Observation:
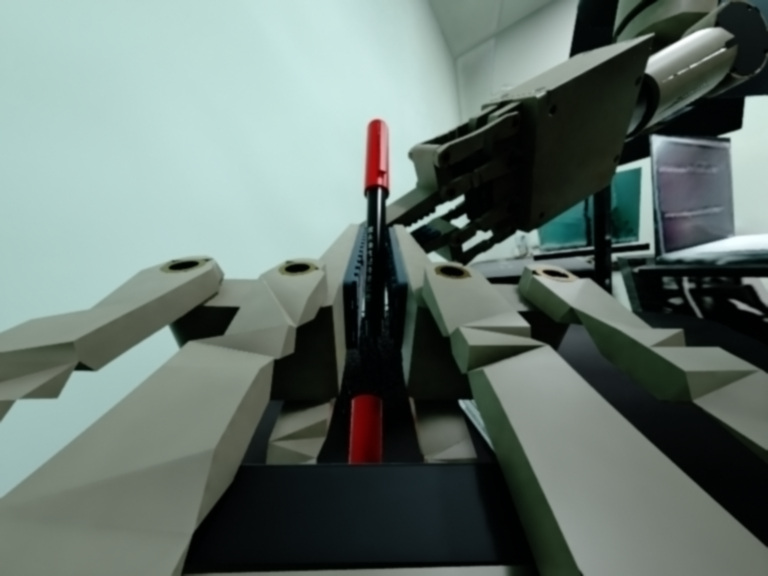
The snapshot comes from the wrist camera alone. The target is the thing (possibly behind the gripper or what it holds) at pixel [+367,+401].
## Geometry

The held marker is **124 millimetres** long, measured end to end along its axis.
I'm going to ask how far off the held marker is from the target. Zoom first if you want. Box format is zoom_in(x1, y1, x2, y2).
zoom_in(310, 280, 460, 430)
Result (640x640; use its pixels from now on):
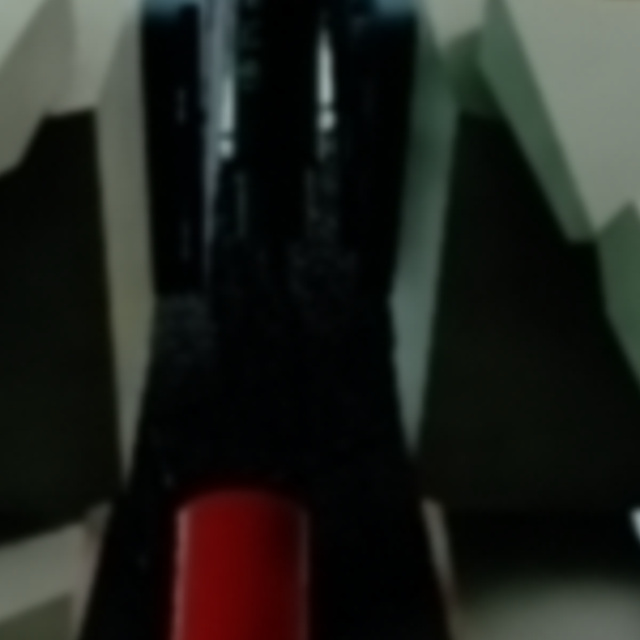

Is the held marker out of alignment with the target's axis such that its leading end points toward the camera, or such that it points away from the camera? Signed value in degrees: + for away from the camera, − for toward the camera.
28

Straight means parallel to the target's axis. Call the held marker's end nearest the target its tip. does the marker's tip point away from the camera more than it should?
yes

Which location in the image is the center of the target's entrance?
(243, 517)

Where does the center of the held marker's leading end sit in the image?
(273, 290)

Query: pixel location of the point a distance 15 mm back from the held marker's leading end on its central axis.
(276, 130)

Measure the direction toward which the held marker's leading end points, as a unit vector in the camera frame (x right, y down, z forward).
[0.00, 0.93, -0.36]

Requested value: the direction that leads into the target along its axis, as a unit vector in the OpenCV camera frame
[0.02, 0.66, -0.75]

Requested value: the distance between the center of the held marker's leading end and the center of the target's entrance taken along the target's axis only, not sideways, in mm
19.9

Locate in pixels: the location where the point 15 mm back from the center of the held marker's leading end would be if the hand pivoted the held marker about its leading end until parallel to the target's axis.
(275, 165)

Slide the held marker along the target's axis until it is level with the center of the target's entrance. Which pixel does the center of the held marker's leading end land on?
(271, 515)

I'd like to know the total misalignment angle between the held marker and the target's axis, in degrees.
28
